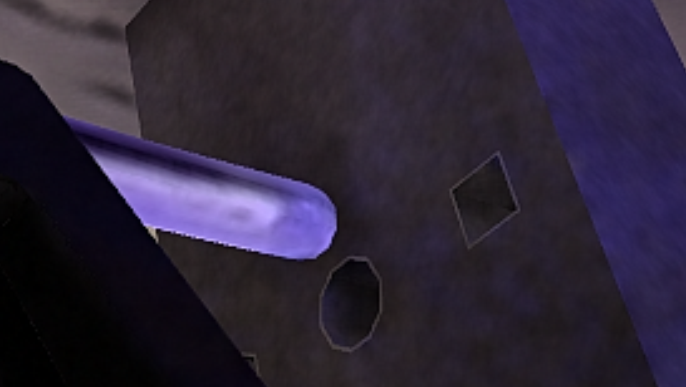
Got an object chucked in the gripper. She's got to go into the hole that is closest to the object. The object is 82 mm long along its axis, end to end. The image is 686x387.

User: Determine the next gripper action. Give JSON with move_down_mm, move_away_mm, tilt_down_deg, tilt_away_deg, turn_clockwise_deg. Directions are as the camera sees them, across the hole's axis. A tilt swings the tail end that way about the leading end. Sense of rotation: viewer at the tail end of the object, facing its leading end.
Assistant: {"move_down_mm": 5.7, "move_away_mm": 0.6, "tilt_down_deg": -1, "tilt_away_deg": 4, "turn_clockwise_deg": 0}

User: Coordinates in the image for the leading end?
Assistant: (319, 227)

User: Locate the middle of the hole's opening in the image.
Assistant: (350, 303)

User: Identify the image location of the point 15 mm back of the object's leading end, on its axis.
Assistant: (189, 190)

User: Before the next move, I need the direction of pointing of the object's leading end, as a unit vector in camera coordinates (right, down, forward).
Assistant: [0.81, 0.27, 0.51]

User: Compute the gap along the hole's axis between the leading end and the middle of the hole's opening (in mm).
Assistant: 6 mm

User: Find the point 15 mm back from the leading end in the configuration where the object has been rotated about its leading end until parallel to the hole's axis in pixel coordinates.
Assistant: (182, 185)

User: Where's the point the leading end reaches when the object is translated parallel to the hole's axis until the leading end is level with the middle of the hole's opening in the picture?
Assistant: (370, 243)
